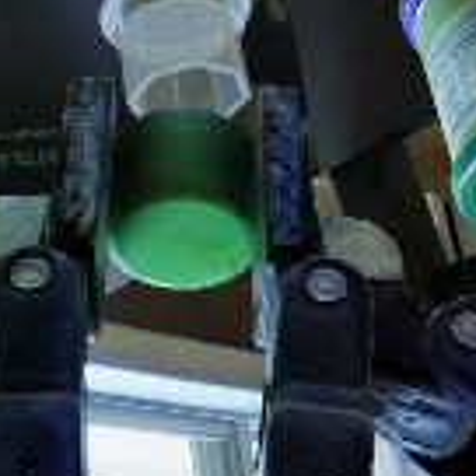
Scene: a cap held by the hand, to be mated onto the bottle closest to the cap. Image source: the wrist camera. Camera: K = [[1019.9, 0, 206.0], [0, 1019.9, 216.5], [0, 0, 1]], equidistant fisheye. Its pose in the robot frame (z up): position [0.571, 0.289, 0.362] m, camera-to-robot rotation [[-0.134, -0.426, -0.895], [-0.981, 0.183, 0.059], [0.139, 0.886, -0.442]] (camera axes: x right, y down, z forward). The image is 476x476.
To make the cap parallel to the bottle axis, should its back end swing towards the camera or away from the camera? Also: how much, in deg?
15° away
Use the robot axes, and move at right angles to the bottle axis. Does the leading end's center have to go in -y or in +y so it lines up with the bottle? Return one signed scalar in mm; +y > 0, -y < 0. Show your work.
Move right ≈ 2.5 mm, along [-0.07, -1.00, 0.00]
Move away from the camera ≈ -7.8 mm, along [-1.00, 0.07, 0.00]
y: 2.5 × -1.0 + -7.8 × 0.07 = -3.0 mm
Answer: -3.0
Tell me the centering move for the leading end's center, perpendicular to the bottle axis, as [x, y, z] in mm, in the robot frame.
[7.6, -3.0, 0.0]
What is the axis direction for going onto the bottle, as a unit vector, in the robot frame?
[0.00, 0.00, -1.00]
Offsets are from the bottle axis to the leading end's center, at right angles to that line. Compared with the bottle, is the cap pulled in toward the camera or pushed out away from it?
Pushed out
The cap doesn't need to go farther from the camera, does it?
No, it doesn't.
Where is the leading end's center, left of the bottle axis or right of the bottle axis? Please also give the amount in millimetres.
2.5 mm left
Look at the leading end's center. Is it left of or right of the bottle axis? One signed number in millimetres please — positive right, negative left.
-2.5
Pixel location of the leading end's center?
(184, 163)
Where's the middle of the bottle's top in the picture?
(189, 97)
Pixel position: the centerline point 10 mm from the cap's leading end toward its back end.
(182, 208)
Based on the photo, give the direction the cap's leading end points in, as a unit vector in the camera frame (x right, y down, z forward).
[0.01, -0.75, 0.66]
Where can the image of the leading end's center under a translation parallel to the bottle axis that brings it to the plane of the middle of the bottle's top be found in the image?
(178, 124)
